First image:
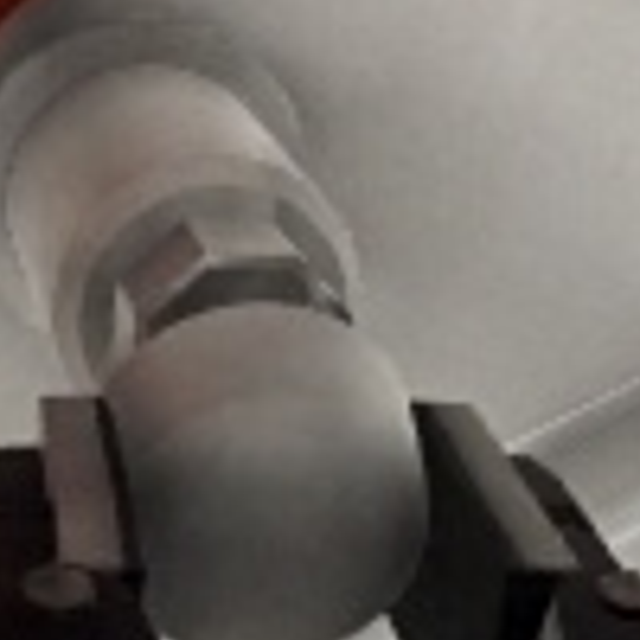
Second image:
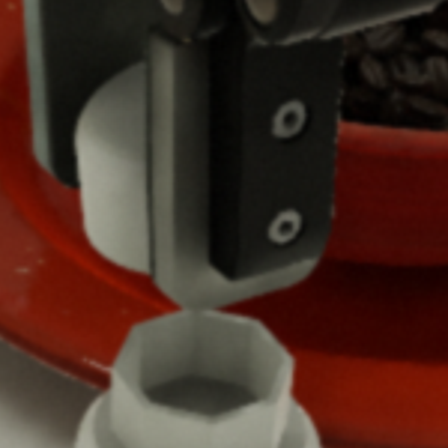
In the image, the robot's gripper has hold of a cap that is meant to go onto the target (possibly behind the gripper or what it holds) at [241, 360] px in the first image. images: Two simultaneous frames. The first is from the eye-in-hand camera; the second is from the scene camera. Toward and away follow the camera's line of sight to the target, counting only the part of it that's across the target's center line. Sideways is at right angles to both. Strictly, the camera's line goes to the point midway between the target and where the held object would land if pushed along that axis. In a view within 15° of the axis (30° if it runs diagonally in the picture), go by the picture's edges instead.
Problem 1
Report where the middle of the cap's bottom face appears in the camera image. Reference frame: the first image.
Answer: (249, 449)
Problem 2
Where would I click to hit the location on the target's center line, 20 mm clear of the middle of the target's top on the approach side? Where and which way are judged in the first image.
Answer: (286, 435)
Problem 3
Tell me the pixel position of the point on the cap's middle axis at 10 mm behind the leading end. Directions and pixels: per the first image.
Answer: (264, 510)
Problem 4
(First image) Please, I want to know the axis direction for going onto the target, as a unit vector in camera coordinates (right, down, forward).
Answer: [-0.03, -0.39, 0.92]
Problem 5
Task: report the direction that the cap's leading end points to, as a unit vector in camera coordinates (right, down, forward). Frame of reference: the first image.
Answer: [0.04, -0.53, 0.85]
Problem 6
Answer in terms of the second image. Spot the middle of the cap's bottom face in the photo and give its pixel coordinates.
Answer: (199, 202)
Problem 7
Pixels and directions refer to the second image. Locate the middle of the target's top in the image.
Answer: (203, 362)
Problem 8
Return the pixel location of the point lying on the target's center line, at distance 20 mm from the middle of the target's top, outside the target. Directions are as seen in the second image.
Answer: (210, 251)
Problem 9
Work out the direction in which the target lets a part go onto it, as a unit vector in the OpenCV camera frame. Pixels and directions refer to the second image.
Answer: [0.04, 0.75, 0.67]
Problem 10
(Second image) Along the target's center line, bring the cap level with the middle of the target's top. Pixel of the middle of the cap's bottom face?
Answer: (191, 341)
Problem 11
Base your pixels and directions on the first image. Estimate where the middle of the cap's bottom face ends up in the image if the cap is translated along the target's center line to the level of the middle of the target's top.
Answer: (197, 353)
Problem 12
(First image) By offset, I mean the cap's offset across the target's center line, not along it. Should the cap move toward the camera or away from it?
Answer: away
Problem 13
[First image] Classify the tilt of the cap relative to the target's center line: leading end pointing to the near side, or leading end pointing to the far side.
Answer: Near side
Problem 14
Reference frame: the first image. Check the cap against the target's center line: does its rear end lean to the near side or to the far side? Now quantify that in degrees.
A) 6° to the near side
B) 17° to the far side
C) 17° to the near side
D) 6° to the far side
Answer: D
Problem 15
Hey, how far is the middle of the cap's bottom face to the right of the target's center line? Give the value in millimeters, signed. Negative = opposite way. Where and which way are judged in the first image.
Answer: -4
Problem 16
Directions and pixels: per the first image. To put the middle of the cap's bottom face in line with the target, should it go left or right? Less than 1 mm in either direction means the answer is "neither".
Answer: Right
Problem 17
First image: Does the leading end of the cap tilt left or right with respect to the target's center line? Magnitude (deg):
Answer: 9° right
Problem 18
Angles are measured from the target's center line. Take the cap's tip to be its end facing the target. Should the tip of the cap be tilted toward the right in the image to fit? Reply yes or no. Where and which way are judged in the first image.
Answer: no
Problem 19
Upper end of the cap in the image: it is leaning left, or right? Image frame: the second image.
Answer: left
